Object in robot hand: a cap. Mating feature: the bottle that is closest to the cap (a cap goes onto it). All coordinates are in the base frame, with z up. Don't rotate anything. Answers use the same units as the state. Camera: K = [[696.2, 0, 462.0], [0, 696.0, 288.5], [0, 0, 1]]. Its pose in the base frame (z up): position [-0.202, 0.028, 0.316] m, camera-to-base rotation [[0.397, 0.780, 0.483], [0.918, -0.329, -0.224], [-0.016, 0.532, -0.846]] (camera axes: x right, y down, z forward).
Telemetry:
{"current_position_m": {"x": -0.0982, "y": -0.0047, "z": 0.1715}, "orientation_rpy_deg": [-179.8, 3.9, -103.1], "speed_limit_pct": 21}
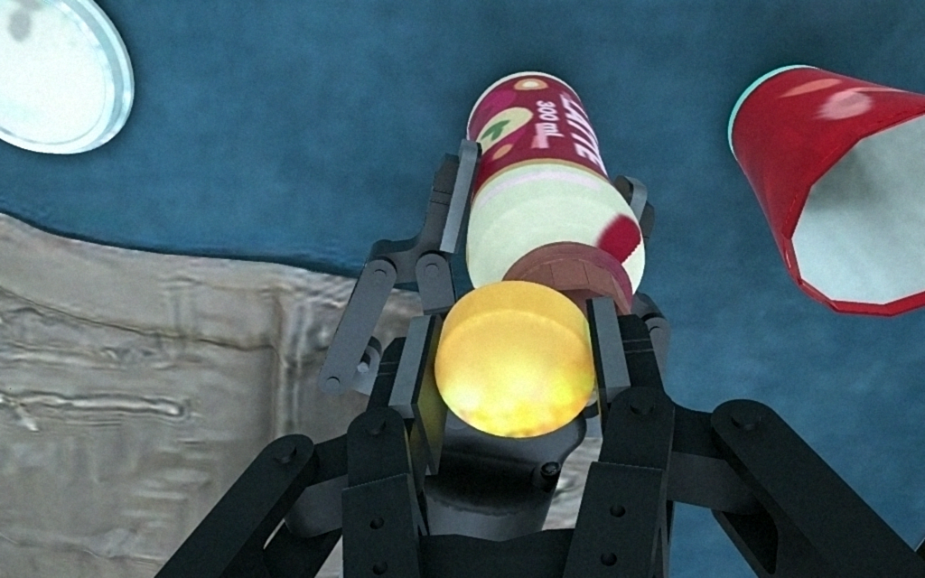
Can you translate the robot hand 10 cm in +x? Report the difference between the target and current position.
{"x": 0.1000, "y": 0.0000, "z": 0.0000}

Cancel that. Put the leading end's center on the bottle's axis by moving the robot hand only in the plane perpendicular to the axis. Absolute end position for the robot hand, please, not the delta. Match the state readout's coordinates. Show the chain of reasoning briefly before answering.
Now at {"x": -0.0982, "y": -0.0047, "z": 0.1715}
Move by {"x": 0.0074, "y": 0.0127, "z": 0.0000}
x: -0.0982 + 0.0074 = -0.0908
y: -0.0047 + 0.0127 = 0.0080
z: 0.1715 + 0.0000 = 0.1715
Answer: {"x": -0.0908, "y": 0.0080, "z": 0.1715}

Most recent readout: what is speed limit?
21%
